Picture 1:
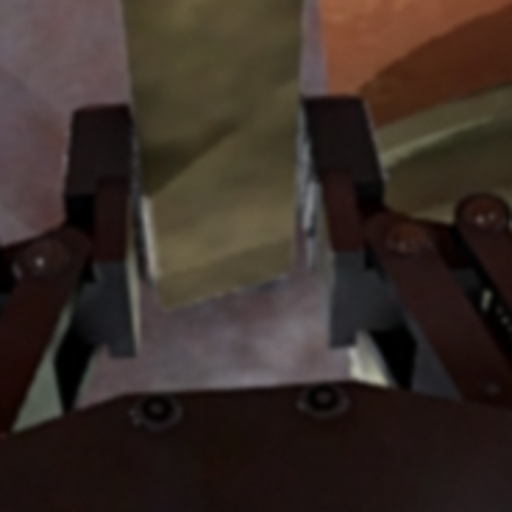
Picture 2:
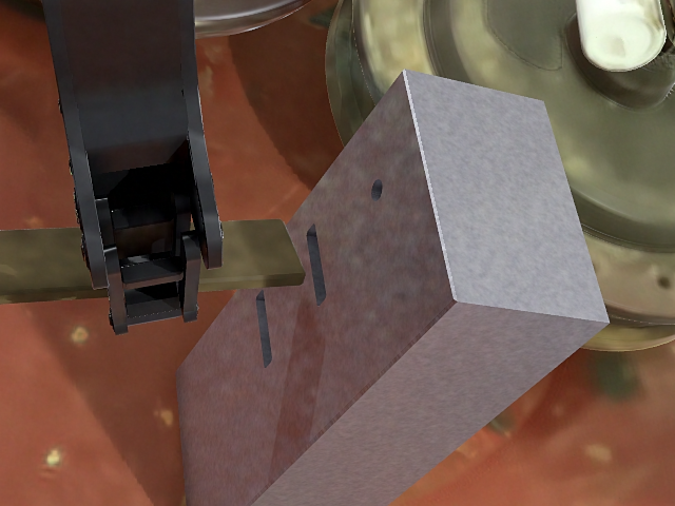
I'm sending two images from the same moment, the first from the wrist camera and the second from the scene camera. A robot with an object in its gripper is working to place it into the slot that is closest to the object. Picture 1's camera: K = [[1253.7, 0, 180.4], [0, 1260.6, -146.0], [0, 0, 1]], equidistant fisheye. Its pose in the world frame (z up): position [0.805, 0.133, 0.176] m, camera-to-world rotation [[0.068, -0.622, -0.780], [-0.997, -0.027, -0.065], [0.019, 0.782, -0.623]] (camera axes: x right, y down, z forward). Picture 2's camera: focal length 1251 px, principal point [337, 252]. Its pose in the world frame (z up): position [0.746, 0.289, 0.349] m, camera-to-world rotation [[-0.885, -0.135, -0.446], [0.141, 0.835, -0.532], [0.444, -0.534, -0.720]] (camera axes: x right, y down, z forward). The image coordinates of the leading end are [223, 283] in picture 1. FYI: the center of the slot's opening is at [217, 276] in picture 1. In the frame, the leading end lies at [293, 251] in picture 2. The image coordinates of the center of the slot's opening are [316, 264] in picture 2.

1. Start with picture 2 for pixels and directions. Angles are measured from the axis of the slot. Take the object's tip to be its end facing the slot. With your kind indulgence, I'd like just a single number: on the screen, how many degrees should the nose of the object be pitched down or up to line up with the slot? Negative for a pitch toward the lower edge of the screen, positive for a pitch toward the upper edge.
-11°
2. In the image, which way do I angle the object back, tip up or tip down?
Tip down
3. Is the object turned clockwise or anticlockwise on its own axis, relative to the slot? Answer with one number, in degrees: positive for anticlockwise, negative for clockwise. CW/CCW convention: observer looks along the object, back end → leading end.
15
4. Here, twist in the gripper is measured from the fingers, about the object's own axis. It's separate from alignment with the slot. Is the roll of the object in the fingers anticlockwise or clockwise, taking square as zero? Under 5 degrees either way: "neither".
anticlockwise
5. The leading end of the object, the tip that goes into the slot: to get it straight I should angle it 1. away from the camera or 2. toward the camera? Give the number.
1
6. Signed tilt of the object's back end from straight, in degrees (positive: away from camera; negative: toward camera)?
+4°
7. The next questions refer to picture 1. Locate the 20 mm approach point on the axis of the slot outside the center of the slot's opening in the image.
[229, 234]
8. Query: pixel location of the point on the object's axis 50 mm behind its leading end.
[217, 100]
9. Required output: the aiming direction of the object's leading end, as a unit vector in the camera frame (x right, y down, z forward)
[0.04, 0.75, 0.66]
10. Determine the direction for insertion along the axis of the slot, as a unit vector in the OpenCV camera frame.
[-0.07, 0.62, 0.78]
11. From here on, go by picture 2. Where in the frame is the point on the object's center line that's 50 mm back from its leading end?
[104, 261]
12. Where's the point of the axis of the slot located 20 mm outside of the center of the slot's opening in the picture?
[247, 254]
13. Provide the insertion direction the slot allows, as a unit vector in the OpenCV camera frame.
[0.88, 0.13, 0.45]
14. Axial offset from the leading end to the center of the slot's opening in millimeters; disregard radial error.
8.6 mm
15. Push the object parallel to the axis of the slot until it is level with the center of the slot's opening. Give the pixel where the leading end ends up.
[322, 255]
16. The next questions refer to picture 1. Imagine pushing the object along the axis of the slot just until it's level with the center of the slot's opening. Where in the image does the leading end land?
[218, 299]
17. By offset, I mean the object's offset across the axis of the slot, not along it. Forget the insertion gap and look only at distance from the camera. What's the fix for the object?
Move it away from the camera.
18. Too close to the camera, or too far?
Too close.
